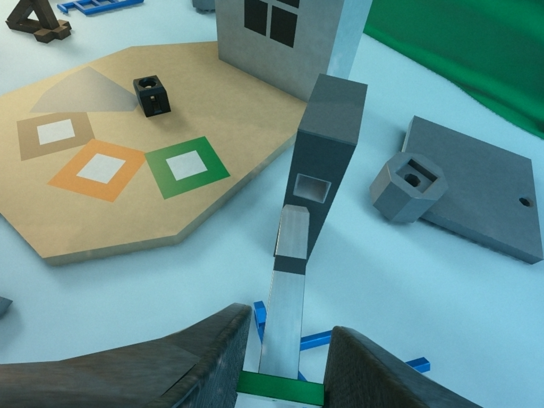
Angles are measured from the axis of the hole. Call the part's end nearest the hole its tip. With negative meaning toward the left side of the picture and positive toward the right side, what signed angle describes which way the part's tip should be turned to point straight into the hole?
+9°
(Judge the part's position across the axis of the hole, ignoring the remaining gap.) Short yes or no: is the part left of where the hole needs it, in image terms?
Yes
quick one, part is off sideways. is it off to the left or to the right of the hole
to the left
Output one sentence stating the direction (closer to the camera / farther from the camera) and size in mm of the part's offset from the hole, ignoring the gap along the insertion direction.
The part is 6 mm farther from the camera.
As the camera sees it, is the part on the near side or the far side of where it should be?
the far side
